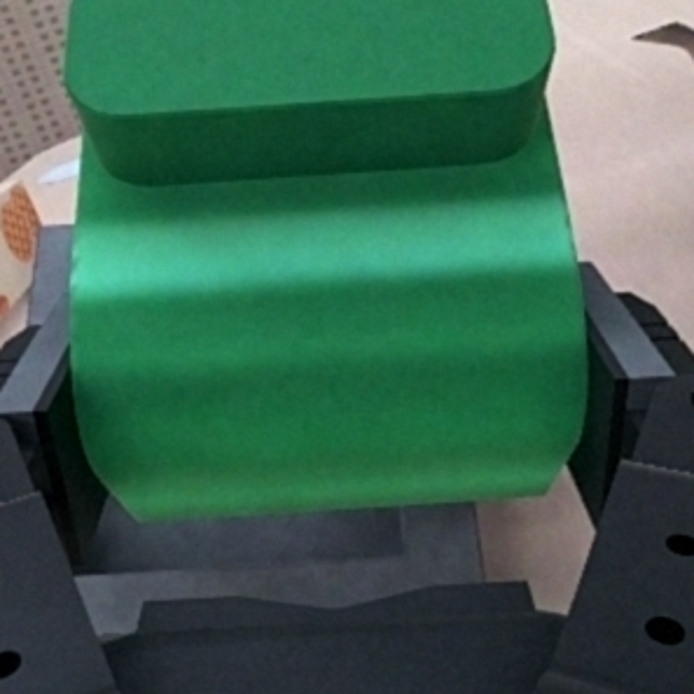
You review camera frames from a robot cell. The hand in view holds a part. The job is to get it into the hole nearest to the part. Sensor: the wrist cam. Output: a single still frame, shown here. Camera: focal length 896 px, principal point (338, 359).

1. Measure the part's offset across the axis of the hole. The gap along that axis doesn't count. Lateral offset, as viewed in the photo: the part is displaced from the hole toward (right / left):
Right
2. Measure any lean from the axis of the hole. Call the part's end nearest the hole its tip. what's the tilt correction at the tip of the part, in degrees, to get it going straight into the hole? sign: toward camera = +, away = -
+3°
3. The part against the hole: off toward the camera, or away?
toward the camera
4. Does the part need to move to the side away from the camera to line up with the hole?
Yes
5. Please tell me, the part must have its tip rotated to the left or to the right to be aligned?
To the left.
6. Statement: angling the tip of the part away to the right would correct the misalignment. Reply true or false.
false
